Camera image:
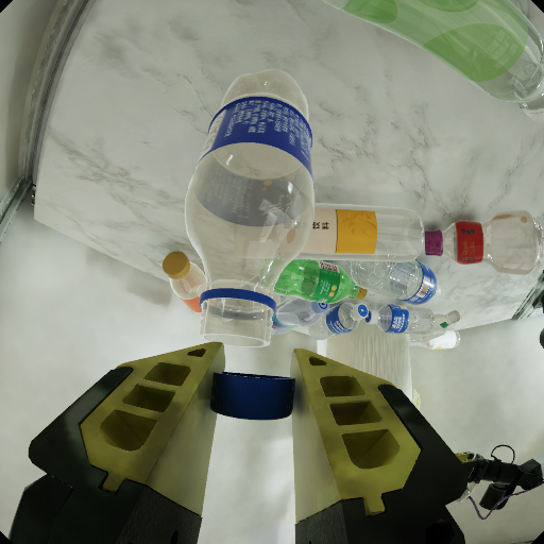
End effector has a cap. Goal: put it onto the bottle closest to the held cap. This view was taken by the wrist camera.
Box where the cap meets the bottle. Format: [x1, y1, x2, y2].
[150, 250, 350, 450]
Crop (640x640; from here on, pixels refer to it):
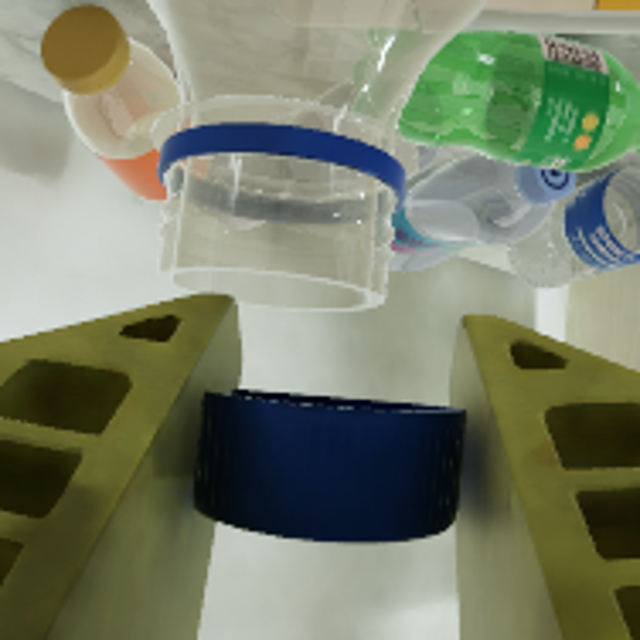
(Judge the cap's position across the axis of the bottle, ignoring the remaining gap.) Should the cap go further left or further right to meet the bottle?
left
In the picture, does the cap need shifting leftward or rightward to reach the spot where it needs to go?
It needs shifting leftward.
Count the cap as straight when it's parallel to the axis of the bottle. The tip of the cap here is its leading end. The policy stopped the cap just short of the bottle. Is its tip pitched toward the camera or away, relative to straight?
Its tip is pitched toward the camera.
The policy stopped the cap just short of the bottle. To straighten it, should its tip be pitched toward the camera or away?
Its tip should be pitched away from the camera.
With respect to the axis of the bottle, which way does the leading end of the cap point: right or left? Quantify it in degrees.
Left, 1 degree
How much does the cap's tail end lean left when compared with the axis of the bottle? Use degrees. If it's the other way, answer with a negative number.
-1
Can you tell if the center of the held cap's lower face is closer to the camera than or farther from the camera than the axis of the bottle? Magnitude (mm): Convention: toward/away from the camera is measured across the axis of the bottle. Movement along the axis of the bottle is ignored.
Hard to tell from this view: somewhere between 7.0 mm closer and 4.0 mm farther. A closer look or another angle would help.
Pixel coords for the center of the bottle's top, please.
(270, 293)
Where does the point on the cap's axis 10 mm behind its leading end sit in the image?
(322, 494)
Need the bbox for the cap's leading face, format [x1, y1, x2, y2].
[192, 386, 467, 412]
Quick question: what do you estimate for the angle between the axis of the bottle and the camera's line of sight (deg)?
81 degrees
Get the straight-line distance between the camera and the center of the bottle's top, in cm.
9.1 cm
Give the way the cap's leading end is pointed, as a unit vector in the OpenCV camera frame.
[0.07, -0.93, 0.36]
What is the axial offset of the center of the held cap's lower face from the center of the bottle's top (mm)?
11.1 mm
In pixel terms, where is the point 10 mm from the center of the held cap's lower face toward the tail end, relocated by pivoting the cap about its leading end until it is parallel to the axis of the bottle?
(321, 494)
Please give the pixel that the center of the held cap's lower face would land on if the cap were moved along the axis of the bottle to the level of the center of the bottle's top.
(338, 297)
